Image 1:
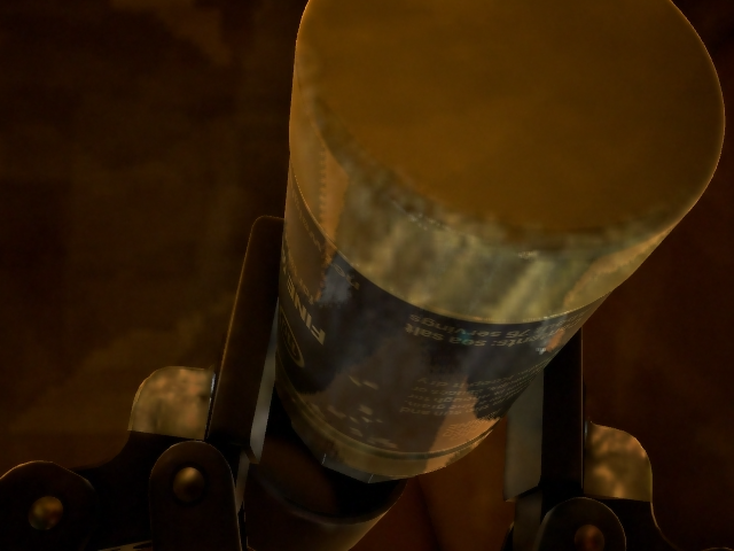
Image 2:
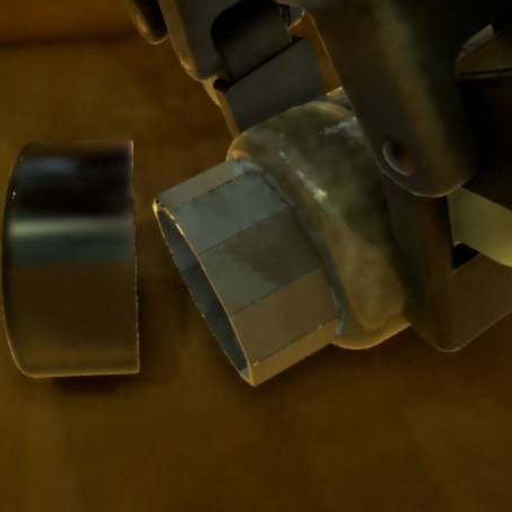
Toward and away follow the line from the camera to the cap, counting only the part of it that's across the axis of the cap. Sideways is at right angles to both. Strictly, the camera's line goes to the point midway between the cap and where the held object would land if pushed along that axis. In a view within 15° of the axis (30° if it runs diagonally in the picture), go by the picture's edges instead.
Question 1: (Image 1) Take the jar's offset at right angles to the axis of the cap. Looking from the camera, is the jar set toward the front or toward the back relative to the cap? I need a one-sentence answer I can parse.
It is set toward the back.

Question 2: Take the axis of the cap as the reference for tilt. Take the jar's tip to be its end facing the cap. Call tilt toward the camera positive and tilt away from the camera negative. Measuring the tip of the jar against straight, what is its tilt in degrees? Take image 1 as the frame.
-24°

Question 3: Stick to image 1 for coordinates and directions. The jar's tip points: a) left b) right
b

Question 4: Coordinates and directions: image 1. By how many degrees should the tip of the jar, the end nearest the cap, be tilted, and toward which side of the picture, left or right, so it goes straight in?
6° to the left

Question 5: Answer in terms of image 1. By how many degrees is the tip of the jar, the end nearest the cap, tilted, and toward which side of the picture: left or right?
6° to the right

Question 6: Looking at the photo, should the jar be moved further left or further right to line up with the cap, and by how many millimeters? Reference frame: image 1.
Further left, 4 mm

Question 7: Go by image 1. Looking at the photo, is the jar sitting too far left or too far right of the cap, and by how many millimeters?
Too far right, 4 mm
